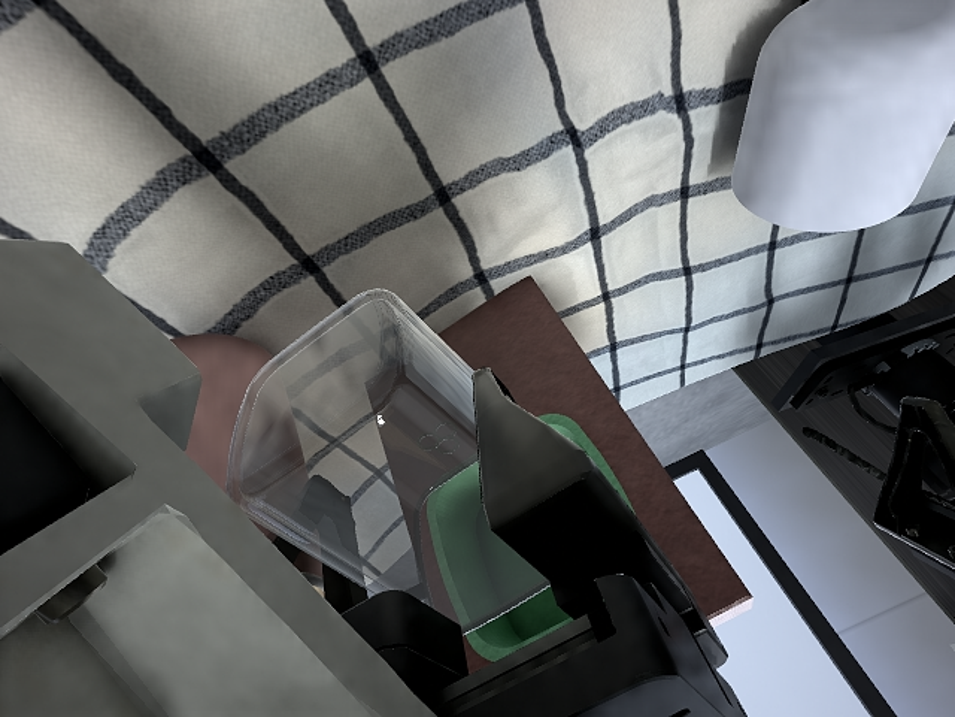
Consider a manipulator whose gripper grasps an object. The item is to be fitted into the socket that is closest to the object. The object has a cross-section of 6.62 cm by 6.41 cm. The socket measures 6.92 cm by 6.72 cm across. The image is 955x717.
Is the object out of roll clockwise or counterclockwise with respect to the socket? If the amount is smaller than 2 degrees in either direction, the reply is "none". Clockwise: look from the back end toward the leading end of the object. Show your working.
Across its leading end, its midline runs from (419, 568) to (566, 476)
Matched to the socket, that would run from (419, 567) to (566, 477)
So it's rolled about 1° counterclockwise
Final answer: none

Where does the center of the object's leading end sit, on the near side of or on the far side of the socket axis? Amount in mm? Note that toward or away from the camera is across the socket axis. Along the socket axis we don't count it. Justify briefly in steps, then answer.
Leading end at (490, 523), socket at (525, 526)
Gap along the axis ≈ 9.6 mm
Pushed straight in, it lands at (500, 528)
Its miss has a component of 22.0 px to the far side
Scale that way ≈ 2.46 px/mm
Offset = 22.0 / 2.46 = 8.9 mm
Final answer: Far side, 8.9 mm

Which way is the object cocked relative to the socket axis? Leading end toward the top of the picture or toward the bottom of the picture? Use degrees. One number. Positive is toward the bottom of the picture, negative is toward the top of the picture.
8

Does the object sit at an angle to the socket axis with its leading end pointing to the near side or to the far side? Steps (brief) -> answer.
If it were straight, the object would be seen about 26° from end-on
It's seen about 40° from end-on
Its back end leans 40 - 26 = 14° to the far side, so its leading end points to the near side
Final answer: Near side

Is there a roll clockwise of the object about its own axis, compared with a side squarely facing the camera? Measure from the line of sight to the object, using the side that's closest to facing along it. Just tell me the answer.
Yes

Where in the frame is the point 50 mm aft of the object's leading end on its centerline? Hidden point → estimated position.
(406, 457)

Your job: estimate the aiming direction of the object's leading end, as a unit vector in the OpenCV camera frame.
[0.54, 0.61, 0.59]
